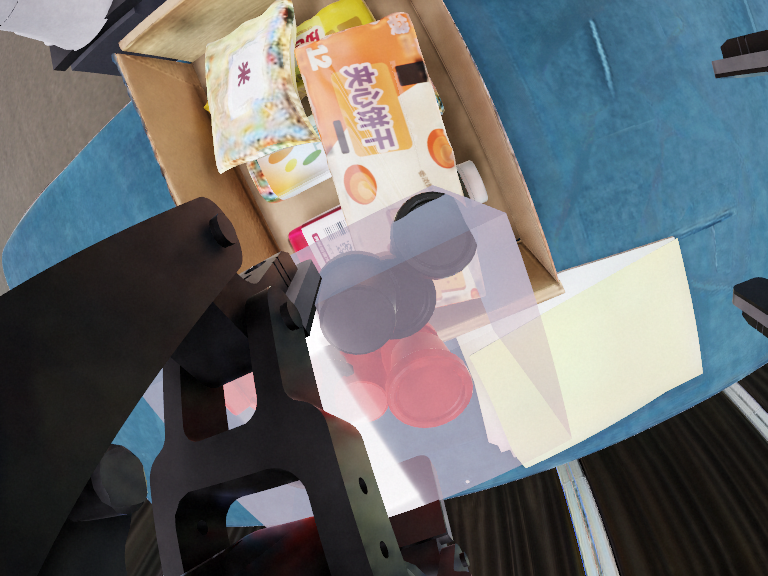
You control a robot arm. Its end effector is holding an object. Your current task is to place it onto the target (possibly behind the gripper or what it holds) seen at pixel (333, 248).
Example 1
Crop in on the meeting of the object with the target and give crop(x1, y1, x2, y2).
crop(120, 126, 570, 576)
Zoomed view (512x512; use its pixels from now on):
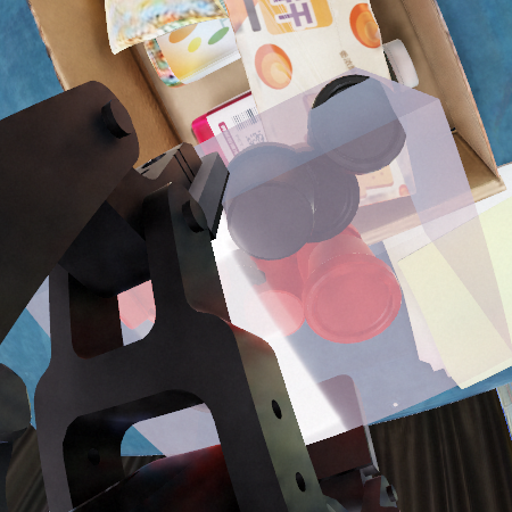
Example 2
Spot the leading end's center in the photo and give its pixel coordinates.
(275,211)
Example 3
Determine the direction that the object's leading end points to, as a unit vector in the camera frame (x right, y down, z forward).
[-0.07, -0.33, 0.94]
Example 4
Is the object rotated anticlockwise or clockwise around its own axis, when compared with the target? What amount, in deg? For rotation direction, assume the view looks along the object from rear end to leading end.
1° anticlockwise
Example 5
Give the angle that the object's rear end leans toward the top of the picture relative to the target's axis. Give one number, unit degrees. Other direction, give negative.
1
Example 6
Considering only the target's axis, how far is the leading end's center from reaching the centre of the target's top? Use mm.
Can't tell exactly from this far: roughly 143 to 179 mm. A closer look would settle it.
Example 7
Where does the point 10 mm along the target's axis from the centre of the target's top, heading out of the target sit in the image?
(239,142)
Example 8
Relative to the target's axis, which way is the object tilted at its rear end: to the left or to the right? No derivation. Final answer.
right
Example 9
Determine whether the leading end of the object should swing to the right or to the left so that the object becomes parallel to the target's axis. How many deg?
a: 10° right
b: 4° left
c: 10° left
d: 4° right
a
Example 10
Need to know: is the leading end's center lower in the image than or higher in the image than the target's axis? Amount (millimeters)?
11.6 mm higher
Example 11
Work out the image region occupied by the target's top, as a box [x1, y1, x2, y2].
[194, 92, 285, 180]
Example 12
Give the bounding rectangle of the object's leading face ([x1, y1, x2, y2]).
[118, 66, 424, 326]
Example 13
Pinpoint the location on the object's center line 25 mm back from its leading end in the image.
(276,239)
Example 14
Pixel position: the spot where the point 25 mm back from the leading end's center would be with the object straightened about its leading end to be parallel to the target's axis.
(264,239)
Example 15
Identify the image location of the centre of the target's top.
(242,139)
